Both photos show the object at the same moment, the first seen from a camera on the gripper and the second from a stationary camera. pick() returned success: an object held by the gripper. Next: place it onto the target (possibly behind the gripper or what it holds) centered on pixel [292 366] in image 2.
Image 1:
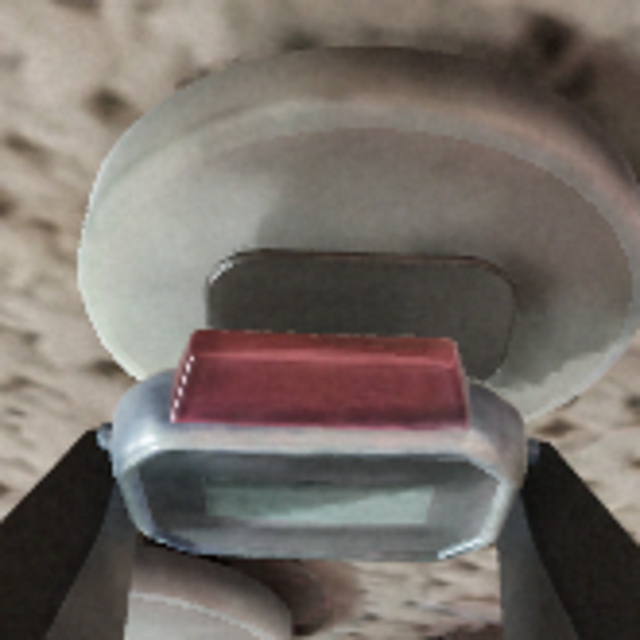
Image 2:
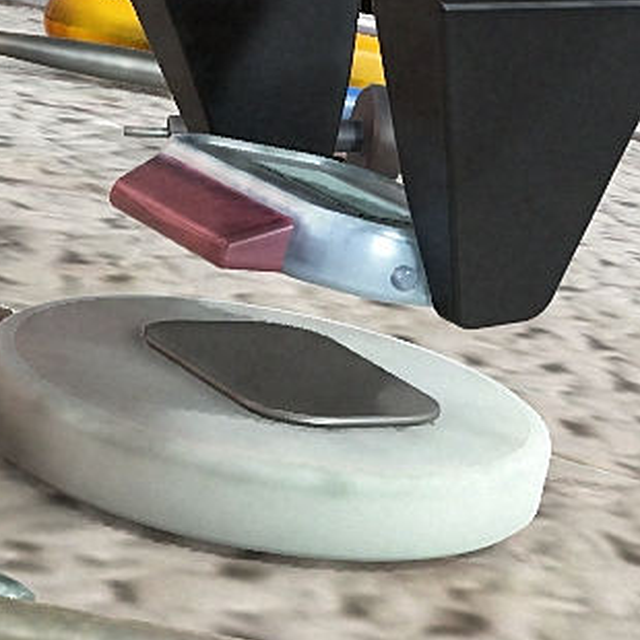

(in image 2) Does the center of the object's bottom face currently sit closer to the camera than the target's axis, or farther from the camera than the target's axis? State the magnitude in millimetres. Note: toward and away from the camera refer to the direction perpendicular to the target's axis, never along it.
closer, 3 mm
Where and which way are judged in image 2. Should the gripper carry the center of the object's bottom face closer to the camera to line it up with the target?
no
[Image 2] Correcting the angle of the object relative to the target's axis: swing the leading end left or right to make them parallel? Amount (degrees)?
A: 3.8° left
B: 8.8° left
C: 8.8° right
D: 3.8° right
D
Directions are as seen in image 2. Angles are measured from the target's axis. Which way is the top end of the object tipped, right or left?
It's tipped right.
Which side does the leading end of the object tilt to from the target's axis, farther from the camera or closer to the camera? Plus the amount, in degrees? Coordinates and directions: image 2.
closer, 2.9°
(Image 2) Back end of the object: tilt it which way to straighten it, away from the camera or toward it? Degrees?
Toward the camera, 2.9°
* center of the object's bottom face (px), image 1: (319,436)
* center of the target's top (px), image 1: (359,331)
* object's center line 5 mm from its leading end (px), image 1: (317,486)
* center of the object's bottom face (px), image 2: (329,261)
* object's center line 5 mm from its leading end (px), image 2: (342,212)
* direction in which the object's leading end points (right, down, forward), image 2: [-0.30, 0.93, 0.21]
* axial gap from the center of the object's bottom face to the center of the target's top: 12 mm
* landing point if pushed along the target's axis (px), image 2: (306,377)
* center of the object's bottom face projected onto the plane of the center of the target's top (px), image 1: (323,326)
